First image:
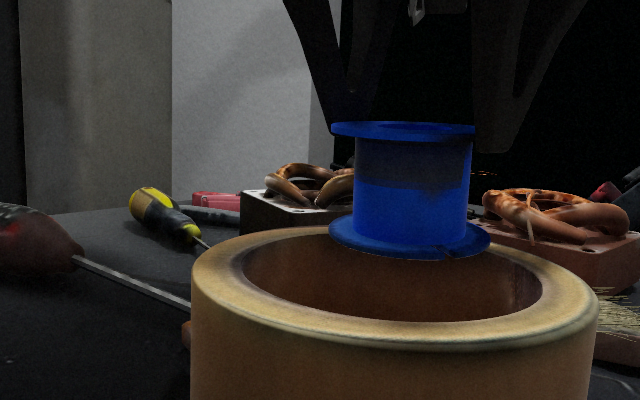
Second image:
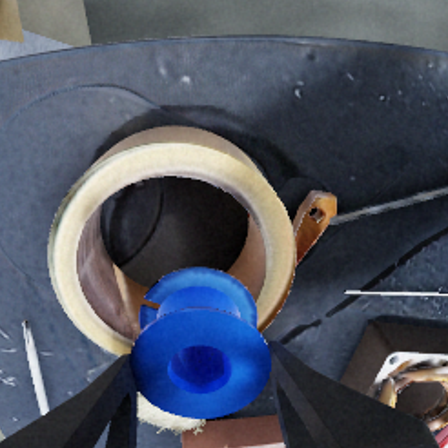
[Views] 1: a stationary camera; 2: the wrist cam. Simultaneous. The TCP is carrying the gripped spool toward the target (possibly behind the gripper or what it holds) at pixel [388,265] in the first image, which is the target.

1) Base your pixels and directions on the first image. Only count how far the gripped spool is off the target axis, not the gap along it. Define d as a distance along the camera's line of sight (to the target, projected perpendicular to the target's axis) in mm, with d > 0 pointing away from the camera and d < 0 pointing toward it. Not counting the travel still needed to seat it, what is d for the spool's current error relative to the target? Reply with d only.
24
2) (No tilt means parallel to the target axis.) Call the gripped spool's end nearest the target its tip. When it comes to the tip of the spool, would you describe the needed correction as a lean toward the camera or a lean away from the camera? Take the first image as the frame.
Toward
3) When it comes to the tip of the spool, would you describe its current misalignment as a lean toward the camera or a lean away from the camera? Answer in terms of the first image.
Away
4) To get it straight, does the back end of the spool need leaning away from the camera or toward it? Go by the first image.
Away from the camera
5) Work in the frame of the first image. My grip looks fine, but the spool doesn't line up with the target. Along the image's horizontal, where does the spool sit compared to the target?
To the right of it.
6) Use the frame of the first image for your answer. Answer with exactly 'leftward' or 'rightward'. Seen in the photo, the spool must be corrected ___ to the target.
leftward
